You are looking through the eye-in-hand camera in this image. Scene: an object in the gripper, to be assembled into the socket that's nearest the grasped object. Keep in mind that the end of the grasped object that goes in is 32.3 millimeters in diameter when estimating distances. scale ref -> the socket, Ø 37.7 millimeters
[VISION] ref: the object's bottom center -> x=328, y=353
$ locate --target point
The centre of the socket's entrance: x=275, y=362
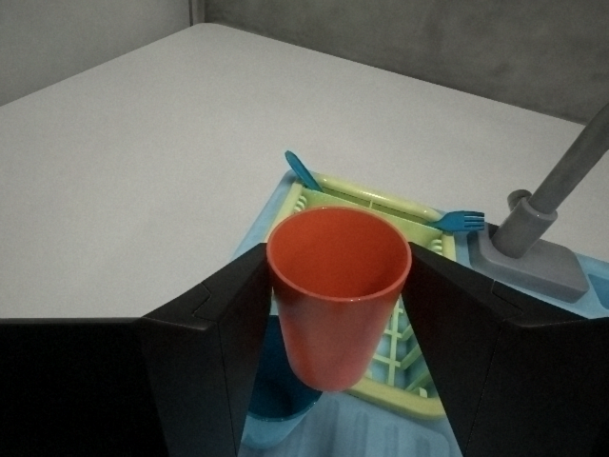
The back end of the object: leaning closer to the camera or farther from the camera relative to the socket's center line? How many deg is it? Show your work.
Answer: If it were straight, the object would be seen about 30° from end-on
It's seen about 33° from end-on
Its back end leans 33 - 30 = 3° farther from the camera, so its bottom points closer to the camera
Answer: farther, 3 degrees
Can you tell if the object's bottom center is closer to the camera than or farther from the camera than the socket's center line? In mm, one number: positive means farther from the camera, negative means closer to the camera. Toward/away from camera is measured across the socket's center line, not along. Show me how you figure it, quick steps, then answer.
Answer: Bottom at x=328, y=353, socket at x=275, y=362
Gap along the axis ≈ 5.4 mm
Pushed straight in, it lands at x=325, y=359
Its miss has a component of 21.6 px farther from the camera
Scale that way ≈ 2.48 px/mm
Offset = 21.6 / 2.48 = 8.7 mm
Answer: 8.7
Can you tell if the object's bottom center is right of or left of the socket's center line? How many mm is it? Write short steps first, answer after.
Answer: Bottom at x=328, y=353, socket at x=275, y=362
Gap along the axis ≈ 5.4 mm
Pushed straight in, it lands at x=325, y=359
Its miss has a component of 46.3 px right
Scale that way ≈ 2.64 px/mm
Offset = 46.3 / 2.64 = 17.5 mm
Answer: right, 17.5 mm
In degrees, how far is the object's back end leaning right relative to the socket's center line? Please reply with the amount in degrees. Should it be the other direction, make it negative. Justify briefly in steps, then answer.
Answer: Bottom at x=328, y=353
50 mm back along its center line: x=337, y=253
If it were straight, that would be at x=367, y=269
The difference has a component of 33.0 px left
At about 3.56 px/mm, that's 33.0 / 3.56 = 9.3 mm
Its back end leans asin(9.3 / 50) = 11° that way, so its bottom points right
Answer: -11
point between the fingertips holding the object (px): x=331, y=258
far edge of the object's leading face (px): x=338, y=321
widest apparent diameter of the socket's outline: 103 px
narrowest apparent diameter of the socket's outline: 98 px
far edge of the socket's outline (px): x=292, y=320
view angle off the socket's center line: 26 degrees
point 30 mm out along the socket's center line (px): x=285, y=319
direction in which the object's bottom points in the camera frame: [-0.01, 0.79, 0.61]
